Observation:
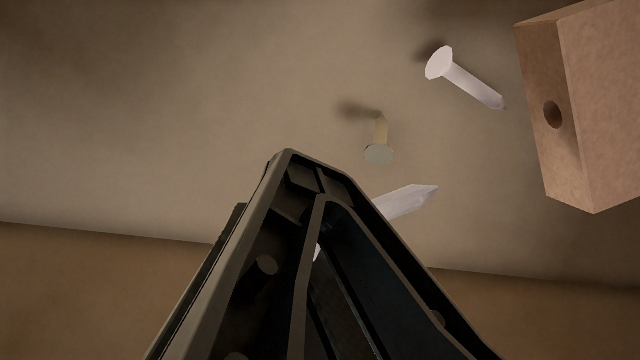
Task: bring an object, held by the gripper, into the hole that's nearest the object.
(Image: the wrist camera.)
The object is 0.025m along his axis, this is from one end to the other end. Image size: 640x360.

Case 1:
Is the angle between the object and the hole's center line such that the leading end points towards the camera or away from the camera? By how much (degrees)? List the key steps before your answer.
Leading end at x=437, y=187
10 mm back along its center line: x=384, y=208
If it were straight, that would be at x=384, y=207
The difference has a component of 0.2 px away from the camera
At about 1.28 px/mm, that's 0.2 / 1.28 = 0.2 mm
Its back end leans asin(0.2 / 10) = 1° that way, so its leading end points towards the camera
So: 1 degree towards
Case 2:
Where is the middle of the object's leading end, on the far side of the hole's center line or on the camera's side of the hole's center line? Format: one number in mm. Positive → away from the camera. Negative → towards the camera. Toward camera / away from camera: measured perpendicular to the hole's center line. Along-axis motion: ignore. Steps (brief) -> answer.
Leading end at x=437, y=187, hole at x=552, y=114
Gap along the axis ≈ 21.1 mm
Pushed straight in, it lands at x=545, y=147
Its miss has a component of 18.9 px away from the camera
Scale that way ≈ 3.16 px/mm
Offset = 18.9 / 3.16 = 6.0 mm
So: 6.0
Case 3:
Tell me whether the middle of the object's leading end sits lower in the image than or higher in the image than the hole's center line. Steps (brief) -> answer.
Leading end at x=437, y=187, hole at x=552, y=114
Gap along the axis ≈ 21.1 mm
Pushed straight in, it lands at x=545, y=147
Its miss has a component of 28.5 px down in the image
Scale that way ≈ 5.8 px/mm
Offset = 28.5 / 5.8 = 4.9 mm
So: lower
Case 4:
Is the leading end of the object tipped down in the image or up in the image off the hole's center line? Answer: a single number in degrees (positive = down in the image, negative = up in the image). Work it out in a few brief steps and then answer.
Leading end at x=437, y=187
10 mm back along its center line: x=384, y=208
If it were straight, that would be at x=384, y=207
The difference has a component of 0.9 px down in the image
At about 5.87 px/mm, that's 0.9 / 5.87 = 0.2 mm
Its back end leans asin(0.2 / 10) = 1° that way, so its leading end points up in the image
So: -1
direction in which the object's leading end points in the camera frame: [0.93, -0.35, 0.11]
